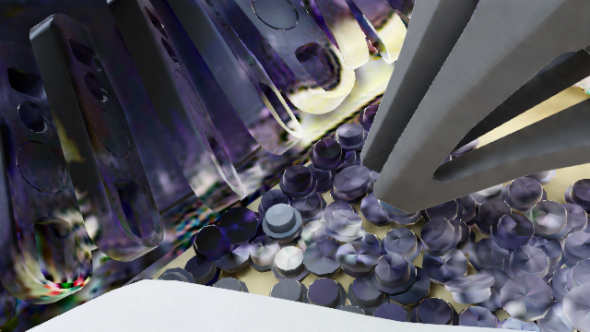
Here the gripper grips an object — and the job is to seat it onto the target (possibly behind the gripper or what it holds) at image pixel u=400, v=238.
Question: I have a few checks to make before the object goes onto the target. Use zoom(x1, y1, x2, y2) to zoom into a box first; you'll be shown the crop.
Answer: zoom(350, 160, 480, 290)
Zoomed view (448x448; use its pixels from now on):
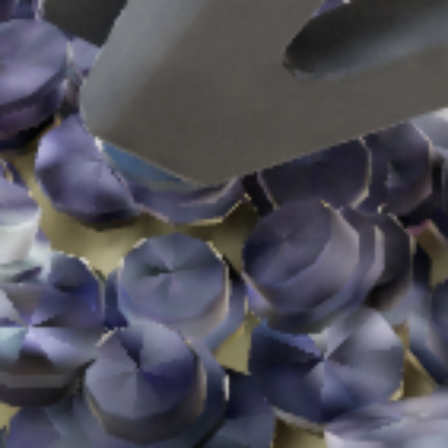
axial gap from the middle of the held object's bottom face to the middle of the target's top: 18 mm
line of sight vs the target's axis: 37°
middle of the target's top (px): [171, 272]

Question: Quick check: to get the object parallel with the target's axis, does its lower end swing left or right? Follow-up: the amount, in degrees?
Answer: 2° right
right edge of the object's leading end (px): [257, 125]

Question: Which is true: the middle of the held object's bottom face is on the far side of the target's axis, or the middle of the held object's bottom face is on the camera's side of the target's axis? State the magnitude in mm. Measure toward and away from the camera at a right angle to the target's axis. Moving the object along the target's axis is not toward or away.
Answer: 0 mm
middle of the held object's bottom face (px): [175, 130]
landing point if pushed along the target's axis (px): [188, 267]
